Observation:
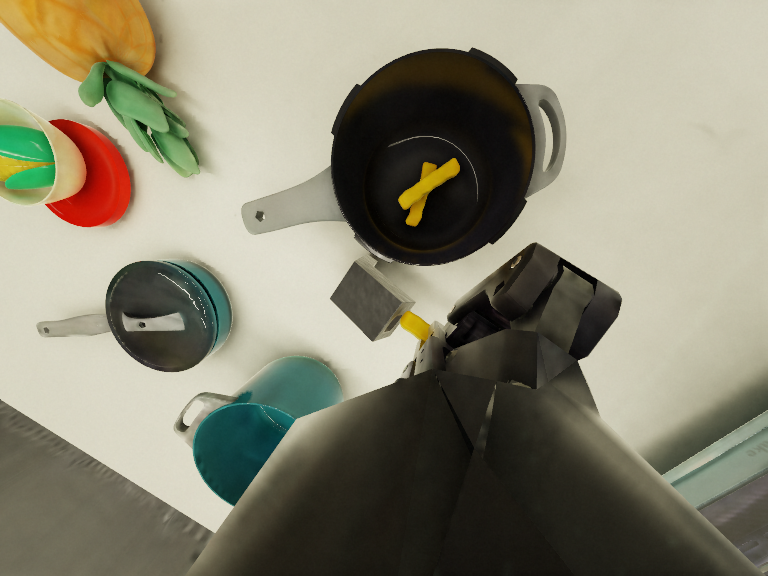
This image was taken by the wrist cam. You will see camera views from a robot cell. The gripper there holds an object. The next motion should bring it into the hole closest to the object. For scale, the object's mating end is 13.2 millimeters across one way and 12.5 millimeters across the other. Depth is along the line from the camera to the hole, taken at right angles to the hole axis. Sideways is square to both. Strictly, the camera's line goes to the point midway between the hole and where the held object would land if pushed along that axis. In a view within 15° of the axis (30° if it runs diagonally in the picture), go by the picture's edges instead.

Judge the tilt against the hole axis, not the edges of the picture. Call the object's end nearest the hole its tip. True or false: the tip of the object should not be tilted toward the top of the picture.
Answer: False
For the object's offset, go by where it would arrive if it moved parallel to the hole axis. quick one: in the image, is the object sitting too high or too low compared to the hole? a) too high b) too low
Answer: a
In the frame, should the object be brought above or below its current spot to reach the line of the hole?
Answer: Below
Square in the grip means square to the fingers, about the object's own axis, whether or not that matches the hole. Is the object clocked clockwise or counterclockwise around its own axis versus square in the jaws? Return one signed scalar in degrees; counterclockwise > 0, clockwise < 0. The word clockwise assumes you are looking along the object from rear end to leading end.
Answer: -25
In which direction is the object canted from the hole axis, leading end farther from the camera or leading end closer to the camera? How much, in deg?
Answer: 5 deg closer
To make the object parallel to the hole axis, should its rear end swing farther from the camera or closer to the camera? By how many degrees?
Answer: 5 deg closer
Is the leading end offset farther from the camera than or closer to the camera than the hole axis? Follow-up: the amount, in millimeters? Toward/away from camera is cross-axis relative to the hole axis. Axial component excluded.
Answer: Hard to tell from this view: probably between 11.0 mm closer and 2.0 mm farther. I'd look again from closer, or from another side.
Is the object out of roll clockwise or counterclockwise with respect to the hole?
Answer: Clockwise
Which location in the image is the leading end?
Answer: [402, 315]
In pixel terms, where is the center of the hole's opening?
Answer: [393, 323]
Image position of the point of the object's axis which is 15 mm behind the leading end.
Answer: [419, 329]
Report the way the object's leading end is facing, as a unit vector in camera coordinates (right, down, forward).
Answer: [-0.76, -0.59, 0.27]
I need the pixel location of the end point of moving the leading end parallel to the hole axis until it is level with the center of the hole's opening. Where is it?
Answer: [399, 313]
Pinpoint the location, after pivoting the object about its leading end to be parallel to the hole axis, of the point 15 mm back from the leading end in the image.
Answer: [418, 329]
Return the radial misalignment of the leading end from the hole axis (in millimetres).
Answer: 10.2
